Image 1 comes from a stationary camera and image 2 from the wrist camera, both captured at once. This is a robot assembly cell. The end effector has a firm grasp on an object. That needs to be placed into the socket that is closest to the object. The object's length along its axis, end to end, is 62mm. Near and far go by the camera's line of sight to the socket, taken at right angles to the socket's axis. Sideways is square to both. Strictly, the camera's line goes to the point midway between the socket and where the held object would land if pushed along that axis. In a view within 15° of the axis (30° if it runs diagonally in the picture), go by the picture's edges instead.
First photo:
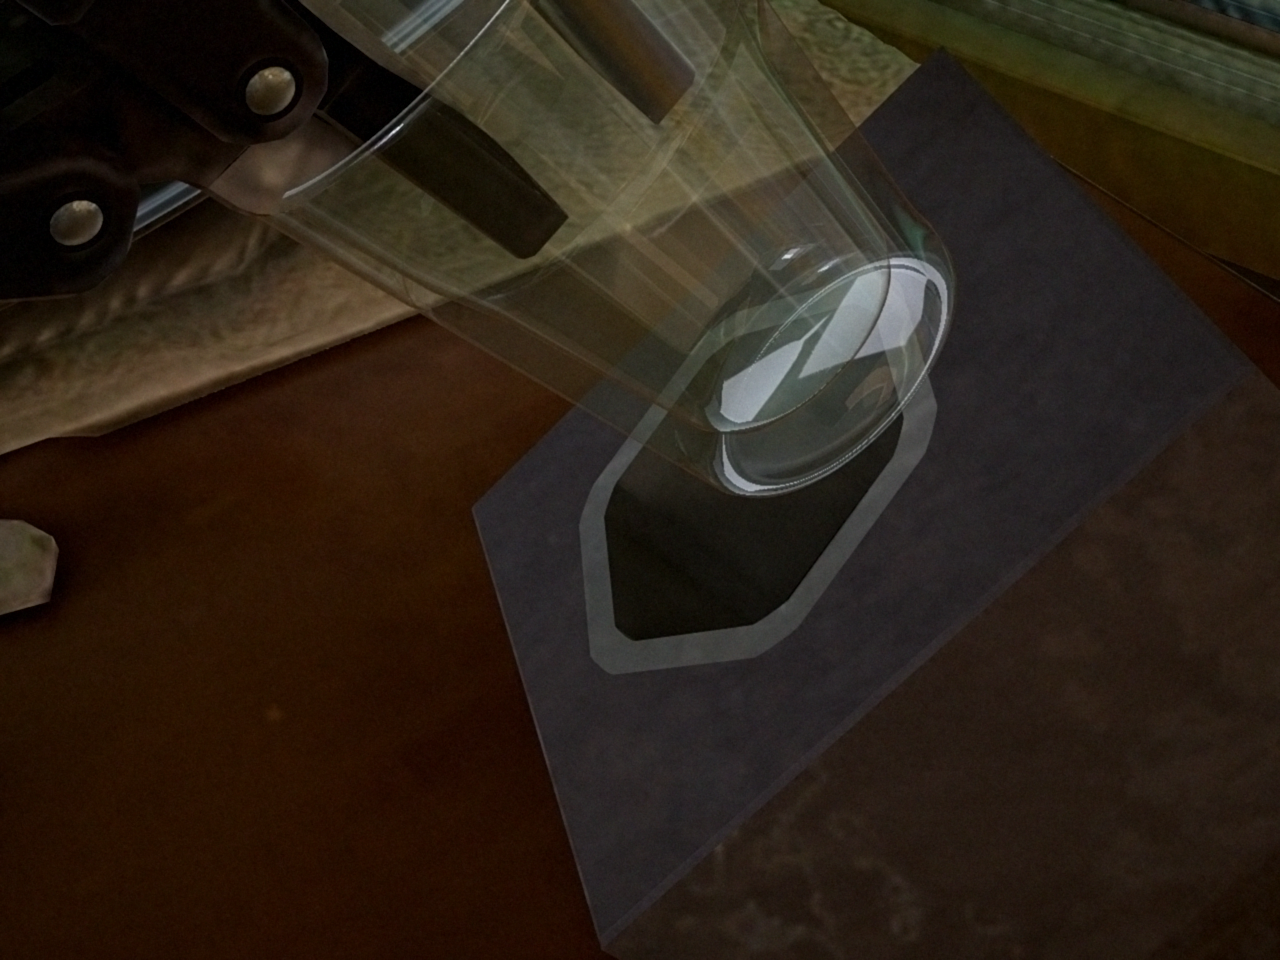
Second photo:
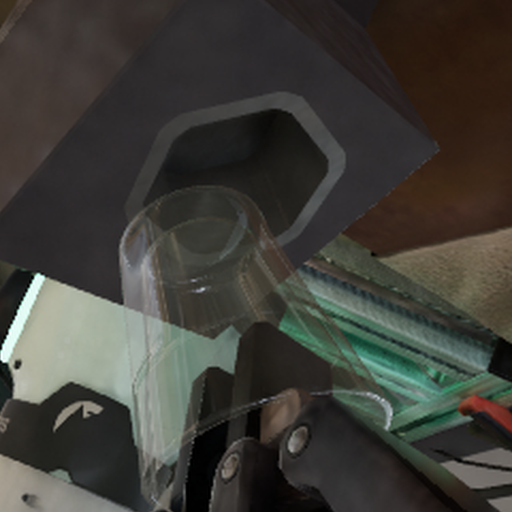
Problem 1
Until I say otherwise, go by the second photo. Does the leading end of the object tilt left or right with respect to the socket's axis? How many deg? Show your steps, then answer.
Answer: Leading end at (189, 235)
30 mm back along its center line: (224, 333)
If it were straight, that would be at (220, 330)
The difference has a component of 2.8 px right
At about 4.43 px/mm, that's 2.8 / 4.43 = 0.6 mm
Its back end leans asin(0.6 / 30) = 1° that way, so its leading end points left
So: left, 1°
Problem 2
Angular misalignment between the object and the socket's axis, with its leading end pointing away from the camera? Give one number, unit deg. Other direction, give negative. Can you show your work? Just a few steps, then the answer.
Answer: If it were straight, the object would be seen about 48° from end-on
It's seen about 51° from end-on
Its back end leans 51 - 48 = 3° away from the camera, so its leading end points towards the camera
So: -3
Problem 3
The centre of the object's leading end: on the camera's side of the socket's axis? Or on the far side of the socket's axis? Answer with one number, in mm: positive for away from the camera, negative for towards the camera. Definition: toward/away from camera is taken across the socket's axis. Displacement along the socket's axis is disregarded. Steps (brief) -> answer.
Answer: The second photo: leading end at (189, 235), socket at (237, 187)
The first photo: leading end at (832, 369), socket at (743, 470)
Let g be the gap along the axis, d the offset away from the second photo's camera, and s the offset to the right in the second photo
s ≈ -14.8 mm
In the second photo it looks 6.2 mm out along the axis: 0.72 g + 0.7 d + 0.04 s = 6.2
In the first photo it looks -14.6 mm across the axis (down is positive): -0.72 d + 0.69 s = -14.6
Solving: g = 3.5 mm, d = 6.1 mm
So: 6.1
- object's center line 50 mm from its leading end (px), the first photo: (507, 68)
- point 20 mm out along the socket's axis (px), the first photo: (623, 374)
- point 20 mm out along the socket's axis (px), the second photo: (260, 247)
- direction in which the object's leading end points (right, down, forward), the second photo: [-0.29, -0.82, 0.50]
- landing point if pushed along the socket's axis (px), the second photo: (186, 225)
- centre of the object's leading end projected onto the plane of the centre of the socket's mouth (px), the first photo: (852, 387)
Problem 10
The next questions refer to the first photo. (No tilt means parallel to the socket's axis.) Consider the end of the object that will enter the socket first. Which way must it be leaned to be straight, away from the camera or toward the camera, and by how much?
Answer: Away from the camera, 4°
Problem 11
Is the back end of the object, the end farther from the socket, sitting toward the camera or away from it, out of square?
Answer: Away from it
